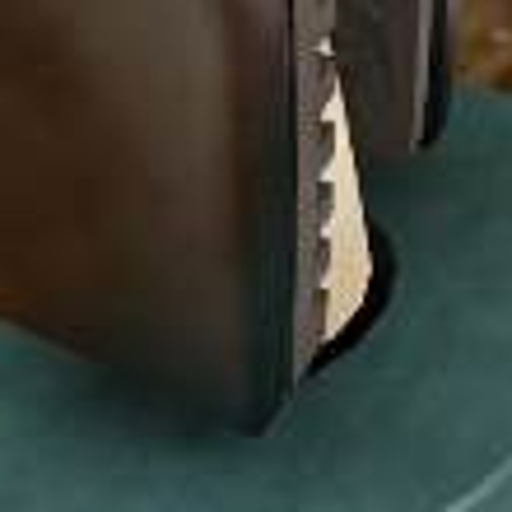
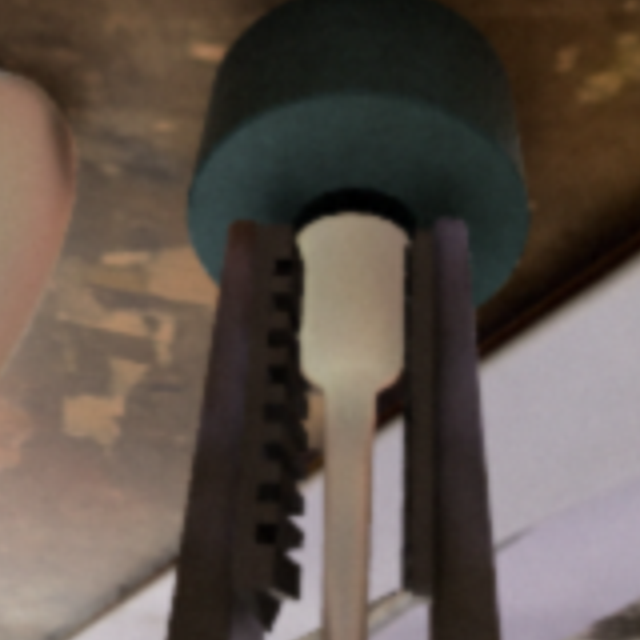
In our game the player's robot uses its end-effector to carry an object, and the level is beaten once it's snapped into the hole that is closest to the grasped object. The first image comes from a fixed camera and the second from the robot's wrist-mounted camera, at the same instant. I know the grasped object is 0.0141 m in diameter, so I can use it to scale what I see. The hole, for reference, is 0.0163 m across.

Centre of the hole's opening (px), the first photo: (269,293)
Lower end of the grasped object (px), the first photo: (254,274)
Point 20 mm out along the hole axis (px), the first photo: (150,24)
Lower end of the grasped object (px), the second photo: (352,245)
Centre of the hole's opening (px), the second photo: (355,236)
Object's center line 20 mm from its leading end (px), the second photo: (349,390)
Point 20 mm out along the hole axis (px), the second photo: (351,357)
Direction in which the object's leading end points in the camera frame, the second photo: [0.05, -0.88, 0.47]
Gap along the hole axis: 2 mm
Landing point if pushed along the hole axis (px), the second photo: (353,234)
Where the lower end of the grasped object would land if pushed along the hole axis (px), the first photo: (264,296)
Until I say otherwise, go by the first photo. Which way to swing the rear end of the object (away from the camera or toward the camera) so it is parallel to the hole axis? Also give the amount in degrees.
Away, 10°
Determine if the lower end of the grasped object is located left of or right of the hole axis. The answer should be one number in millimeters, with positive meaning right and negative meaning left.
0
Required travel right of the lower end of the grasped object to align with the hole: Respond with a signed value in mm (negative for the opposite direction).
0
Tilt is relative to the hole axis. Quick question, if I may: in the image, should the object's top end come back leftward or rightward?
It should come back 9° leftward.
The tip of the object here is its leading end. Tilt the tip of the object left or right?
Right
